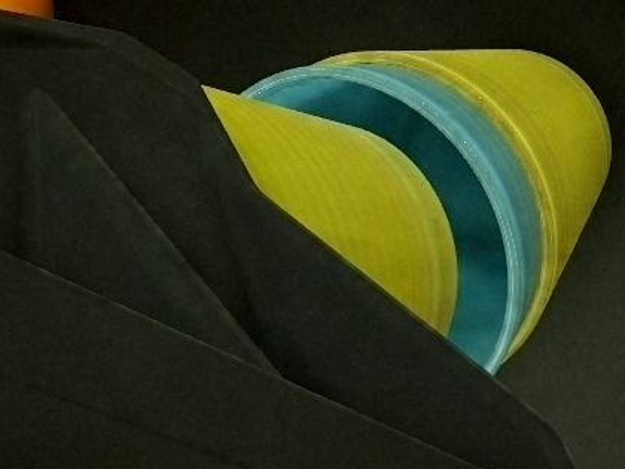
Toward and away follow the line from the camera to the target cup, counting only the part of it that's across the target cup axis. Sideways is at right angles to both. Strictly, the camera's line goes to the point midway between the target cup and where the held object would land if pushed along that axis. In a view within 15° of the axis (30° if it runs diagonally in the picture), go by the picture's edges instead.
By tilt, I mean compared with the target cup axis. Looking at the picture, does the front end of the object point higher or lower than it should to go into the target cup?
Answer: lower
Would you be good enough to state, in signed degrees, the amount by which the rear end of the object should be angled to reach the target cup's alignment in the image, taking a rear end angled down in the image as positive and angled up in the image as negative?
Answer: +12.1°
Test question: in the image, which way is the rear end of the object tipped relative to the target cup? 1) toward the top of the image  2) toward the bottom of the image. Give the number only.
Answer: 1
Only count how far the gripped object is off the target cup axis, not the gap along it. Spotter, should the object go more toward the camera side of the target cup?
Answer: No
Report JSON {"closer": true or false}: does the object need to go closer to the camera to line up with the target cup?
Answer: {"closer": false}
